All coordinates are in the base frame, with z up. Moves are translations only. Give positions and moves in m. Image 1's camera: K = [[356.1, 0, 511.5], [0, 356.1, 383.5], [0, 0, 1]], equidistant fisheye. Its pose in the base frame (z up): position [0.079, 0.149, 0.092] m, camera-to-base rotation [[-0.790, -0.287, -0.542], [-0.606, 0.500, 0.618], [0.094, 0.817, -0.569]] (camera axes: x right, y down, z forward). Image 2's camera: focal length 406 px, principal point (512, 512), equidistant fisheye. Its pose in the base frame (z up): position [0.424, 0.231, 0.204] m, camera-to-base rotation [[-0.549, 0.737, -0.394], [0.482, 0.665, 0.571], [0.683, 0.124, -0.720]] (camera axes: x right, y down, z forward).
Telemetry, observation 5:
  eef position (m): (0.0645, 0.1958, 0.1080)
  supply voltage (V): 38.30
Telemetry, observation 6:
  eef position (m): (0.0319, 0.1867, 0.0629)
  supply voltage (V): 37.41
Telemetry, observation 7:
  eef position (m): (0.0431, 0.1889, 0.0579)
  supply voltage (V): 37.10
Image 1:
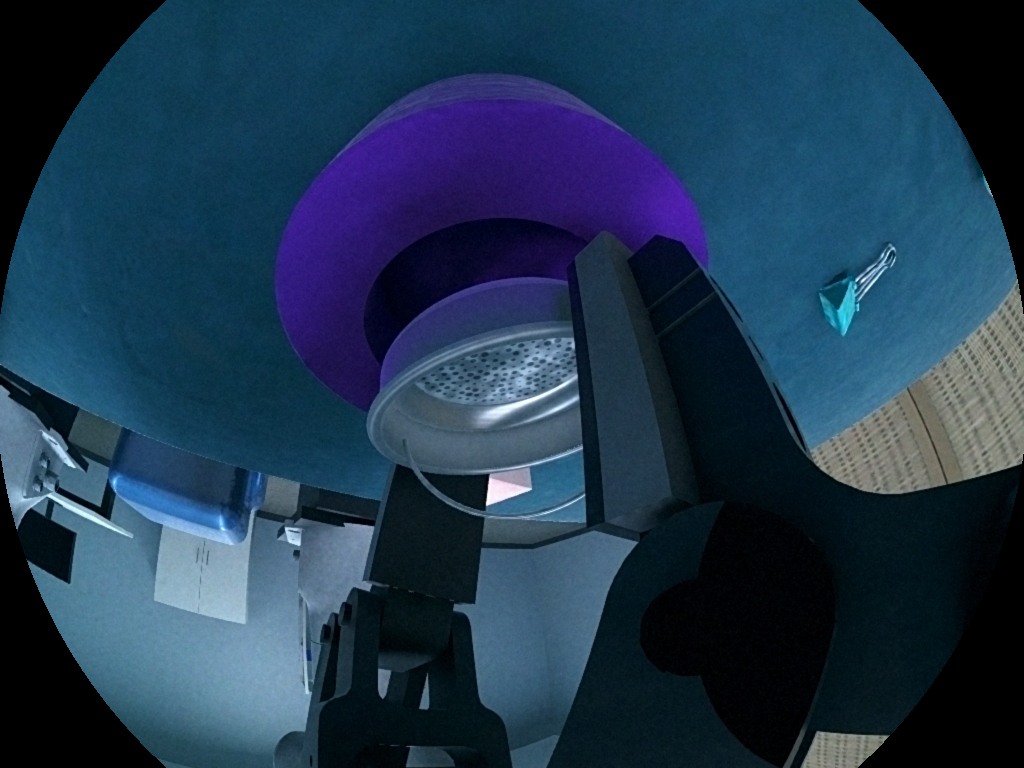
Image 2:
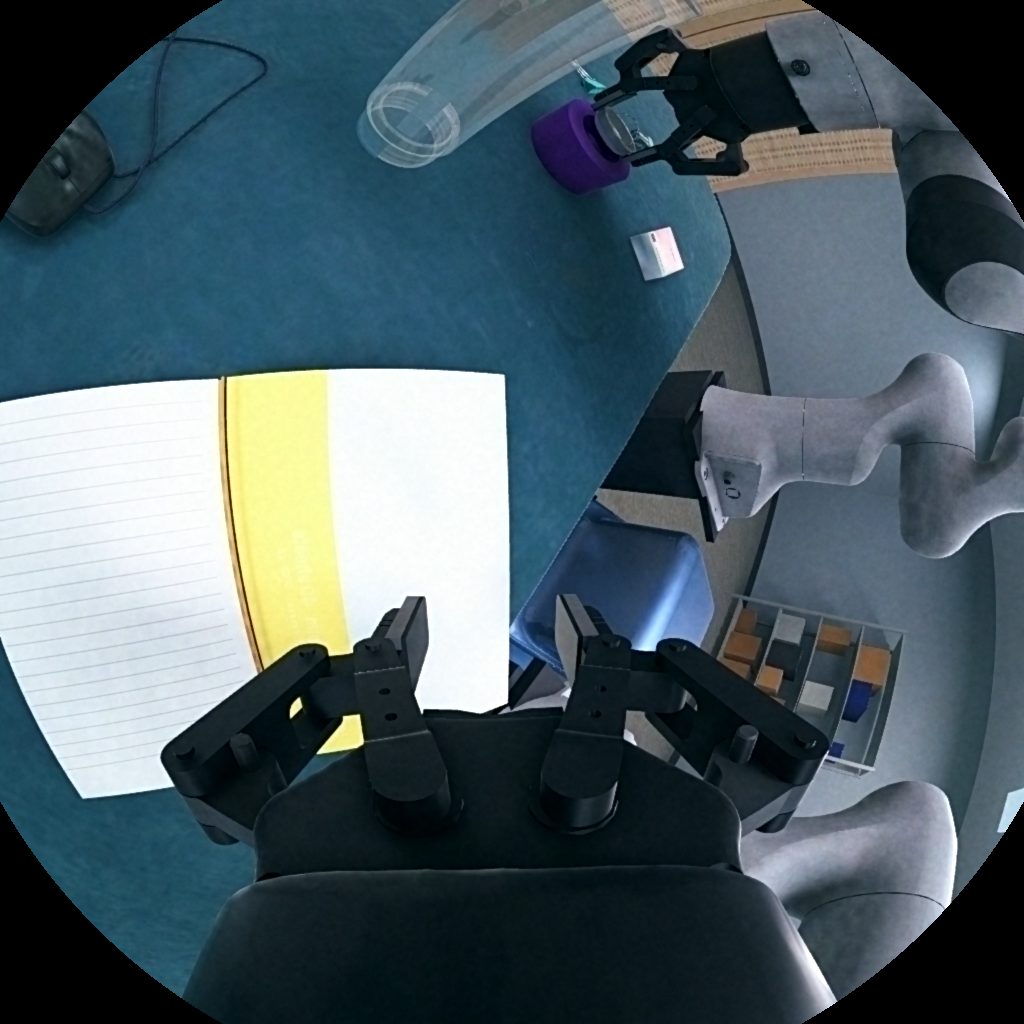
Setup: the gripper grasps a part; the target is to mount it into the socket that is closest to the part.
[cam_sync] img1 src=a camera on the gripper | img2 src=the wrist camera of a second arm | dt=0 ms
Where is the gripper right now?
(0.0431, 0.1889, 0.0579)
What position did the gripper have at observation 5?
(0.0645, 0.1958, 0.1080)
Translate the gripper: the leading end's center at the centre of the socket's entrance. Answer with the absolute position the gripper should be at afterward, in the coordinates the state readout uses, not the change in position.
(0.0439, 0.1900, 0.0526)
